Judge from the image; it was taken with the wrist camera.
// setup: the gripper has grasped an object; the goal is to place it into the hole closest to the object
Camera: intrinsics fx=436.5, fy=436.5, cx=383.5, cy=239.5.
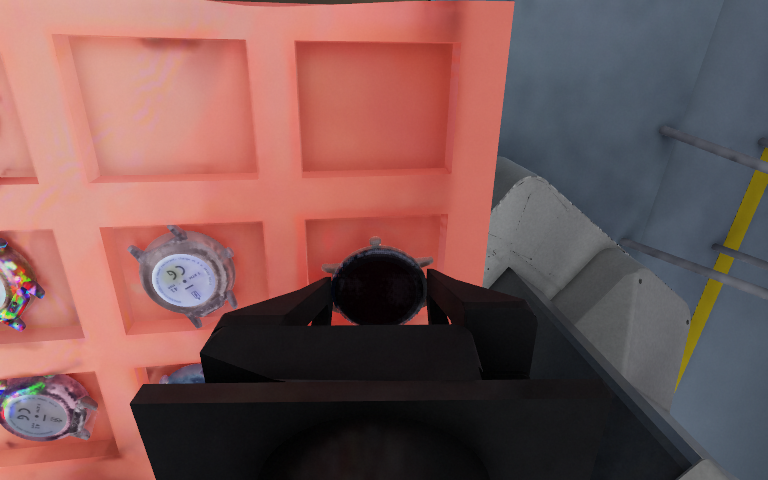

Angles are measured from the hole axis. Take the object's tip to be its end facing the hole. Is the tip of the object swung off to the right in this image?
Yes.
